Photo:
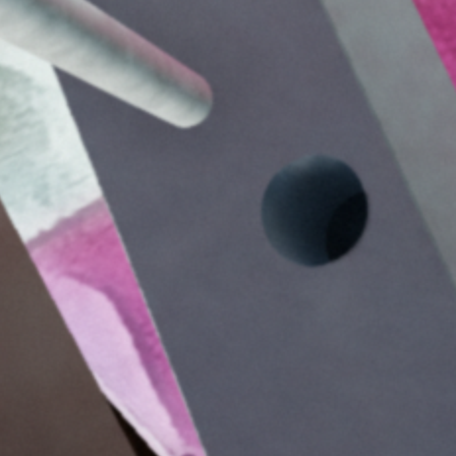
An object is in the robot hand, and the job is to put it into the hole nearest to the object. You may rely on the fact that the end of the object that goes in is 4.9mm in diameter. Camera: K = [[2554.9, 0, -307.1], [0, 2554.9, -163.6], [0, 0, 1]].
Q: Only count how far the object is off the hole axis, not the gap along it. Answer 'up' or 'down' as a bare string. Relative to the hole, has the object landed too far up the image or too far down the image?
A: up
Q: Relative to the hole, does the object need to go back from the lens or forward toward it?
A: Back from the lens, 0.7 mm.
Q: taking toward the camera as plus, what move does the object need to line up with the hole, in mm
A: -0.7 mm
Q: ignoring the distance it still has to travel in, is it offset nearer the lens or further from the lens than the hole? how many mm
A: nearer the lens, 0.7 mm
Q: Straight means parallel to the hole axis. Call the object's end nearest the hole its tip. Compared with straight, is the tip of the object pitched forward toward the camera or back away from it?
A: The tip is pitched back away from the camera.
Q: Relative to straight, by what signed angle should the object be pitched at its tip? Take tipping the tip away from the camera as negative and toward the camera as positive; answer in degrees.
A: +10.0°
